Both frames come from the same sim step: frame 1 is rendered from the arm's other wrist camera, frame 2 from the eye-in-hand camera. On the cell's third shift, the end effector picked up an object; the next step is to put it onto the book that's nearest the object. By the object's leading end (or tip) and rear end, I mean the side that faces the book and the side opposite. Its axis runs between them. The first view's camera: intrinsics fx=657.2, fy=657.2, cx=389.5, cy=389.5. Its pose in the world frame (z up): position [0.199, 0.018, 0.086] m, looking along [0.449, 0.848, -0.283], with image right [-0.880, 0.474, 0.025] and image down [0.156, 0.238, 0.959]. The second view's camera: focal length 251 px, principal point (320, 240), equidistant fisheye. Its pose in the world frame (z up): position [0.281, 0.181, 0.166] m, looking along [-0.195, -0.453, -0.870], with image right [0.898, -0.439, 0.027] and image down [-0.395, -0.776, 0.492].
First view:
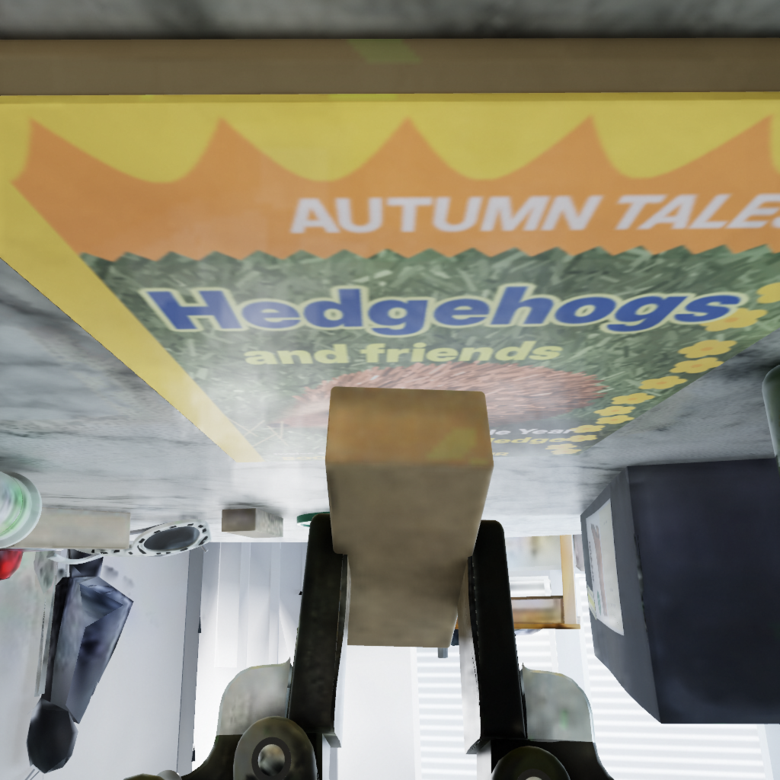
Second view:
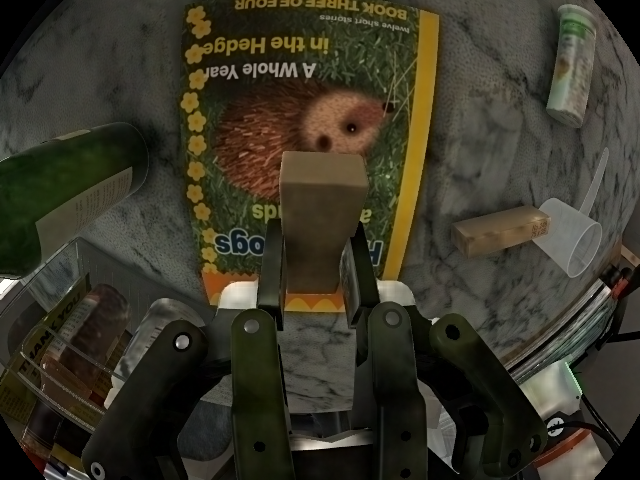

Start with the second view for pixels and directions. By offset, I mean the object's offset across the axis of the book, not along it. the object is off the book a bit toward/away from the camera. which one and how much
away, 13.7 mm
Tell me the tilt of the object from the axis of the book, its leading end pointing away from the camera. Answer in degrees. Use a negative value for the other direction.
-25
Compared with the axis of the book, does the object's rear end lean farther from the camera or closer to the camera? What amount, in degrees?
Farther, 25°
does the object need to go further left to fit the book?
yes
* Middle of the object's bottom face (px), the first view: (400, 506)
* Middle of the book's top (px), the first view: (425, 385)
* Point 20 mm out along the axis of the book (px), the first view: (428, 468)
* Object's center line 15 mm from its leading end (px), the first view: (400, 574)
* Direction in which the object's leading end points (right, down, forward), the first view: [0.01, -0.75, 0.66]
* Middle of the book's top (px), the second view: (302, 174)
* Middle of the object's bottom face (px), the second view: (315, 225)
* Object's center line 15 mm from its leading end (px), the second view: (316, 255)
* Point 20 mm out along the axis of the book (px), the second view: (300, 186)
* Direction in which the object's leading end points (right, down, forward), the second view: [-0.04, -0.81, 0.58]
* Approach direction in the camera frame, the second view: [-0.03, -0.49, 0.87]
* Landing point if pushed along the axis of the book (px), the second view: (314, 200)
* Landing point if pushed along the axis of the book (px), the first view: (396, 367)
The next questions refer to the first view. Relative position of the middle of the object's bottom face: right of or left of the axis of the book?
Left
